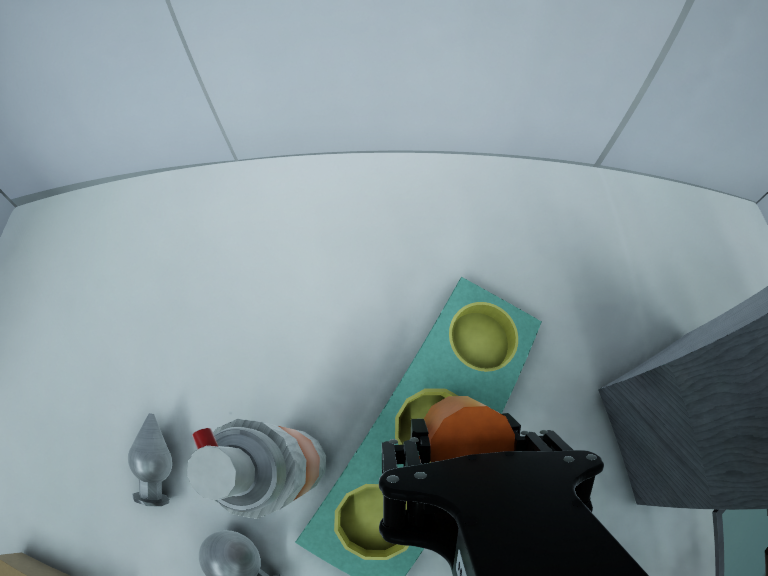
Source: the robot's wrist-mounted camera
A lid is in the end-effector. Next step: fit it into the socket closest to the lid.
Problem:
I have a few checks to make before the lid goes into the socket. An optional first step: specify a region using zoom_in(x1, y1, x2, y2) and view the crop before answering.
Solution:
zoom_in(370, 340, 560, 530)
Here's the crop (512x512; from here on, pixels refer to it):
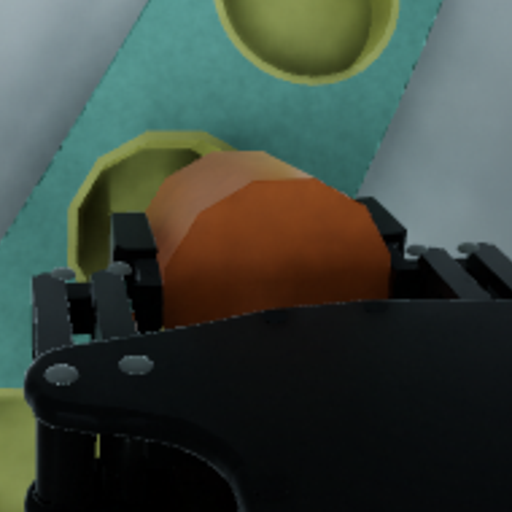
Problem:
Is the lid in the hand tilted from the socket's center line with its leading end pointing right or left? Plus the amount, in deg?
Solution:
1° right
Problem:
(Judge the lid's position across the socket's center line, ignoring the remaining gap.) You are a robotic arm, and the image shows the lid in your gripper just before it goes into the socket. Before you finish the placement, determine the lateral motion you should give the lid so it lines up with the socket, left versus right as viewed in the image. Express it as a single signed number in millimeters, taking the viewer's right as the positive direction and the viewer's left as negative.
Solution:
-10 mm
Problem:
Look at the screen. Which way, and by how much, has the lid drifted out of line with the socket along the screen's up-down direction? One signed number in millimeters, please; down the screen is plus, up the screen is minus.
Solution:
+3 mm
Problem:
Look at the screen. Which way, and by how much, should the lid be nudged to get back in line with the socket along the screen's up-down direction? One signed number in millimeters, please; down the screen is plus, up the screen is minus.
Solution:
-3 mm
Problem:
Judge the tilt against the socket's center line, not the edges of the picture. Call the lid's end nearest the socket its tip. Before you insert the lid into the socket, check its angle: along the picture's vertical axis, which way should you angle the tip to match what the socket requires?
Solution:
Down
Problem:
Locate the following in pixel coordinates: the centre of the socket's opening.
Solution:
(176, 235)
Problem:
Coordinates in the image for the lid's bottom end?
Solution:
(233, 244)
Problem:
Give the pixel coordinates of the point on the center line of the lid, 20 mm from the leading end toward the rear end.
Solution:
(254, 266)
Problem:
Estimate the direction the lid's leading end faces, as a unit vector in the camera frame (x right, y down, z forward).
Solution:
[-0.01, 0.17, 0.99]
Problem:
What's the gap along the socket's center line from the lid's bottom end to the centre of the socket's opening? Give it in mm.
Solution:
Can't tell exactly when looking along the axis: probably 0 to 16 mm. A side view would help.
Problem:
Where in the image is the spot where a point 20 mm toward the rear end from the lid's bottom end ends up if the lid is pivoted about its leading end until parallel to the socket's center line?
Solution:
(255, 240)
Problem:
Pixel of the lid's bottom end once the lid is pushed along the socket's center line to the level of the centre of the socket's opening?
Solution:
(221, 247)
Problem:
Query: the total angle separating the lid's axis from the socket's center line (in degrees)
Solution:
16
